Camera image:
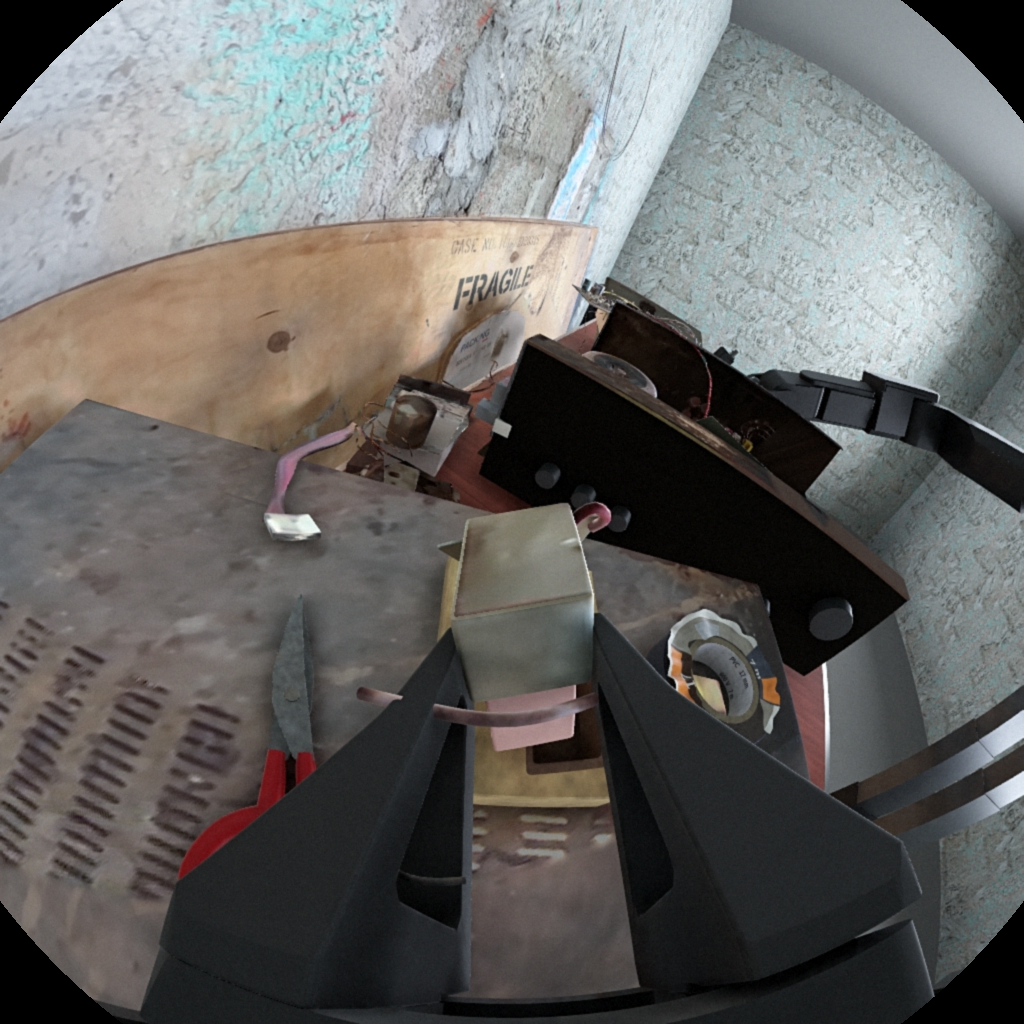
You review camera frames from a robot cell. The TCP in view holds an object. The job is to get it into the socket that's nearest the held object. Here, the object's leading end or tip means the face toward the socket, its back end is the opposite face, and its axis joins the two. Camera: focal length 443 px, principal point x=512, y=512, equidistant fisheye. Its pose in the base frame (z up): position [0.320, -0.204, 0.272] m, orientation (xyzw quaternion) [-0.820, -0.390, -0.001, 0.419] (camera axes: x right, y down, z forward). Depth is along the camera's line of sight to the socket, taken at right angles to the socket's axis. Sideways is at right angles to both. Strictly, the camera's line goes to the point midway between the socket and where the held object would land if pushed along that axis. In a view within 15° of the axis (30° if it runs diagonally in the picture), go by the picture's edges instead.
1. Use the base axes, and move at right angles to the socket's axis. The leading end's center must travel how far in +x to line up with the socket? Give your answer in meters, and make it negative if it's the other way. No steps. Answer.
0.010

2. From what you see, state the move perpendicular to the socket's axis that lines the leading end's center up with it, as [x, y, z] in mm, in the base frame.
[10.1, 11.5, 0.0]

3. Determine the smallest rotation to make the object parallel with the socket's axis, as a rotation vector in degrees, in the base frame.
[-6, 29, 0]

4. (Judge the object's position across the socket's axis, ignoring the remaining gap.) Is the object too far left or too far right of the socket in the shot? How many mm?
Left, 10 mm

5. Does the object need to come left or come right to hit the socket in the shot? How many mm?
Right, 10 mm

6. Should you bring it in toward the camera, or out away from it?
Out away from it

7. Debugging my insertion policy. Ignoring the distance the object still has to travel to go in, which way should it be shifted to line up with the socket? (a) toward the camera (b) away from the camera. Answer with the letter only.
b

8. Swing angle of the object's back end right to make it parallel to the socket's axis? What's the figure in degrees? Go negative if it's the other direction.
29

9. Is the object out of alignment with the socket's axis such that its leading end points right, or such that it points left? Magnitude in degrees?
29 deg right

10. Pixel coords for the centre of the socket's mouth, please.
x=565, y=706

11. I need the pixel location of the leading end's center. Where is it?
x=531, y=694

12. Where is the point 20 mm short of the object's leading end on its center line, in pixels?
x=525, y=646

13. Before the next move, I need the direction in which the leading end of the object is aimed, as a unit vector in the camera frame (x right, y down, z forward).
[0.12, 0.88, 0.47]

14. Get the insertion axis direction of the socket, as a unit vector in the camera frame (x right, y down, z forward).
[-0.33, 0.69, 0.65]

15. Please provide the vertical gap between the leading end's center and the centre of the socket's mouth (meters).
0.010

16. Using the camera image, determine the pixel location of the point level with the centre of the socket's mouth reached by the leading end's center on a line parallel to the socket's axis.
x=520, y=706

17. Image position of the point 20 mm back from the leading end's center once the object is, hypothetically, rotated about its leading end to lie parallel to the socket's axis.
x=560, y=664

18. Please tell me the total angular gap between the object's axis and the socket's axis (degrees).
30
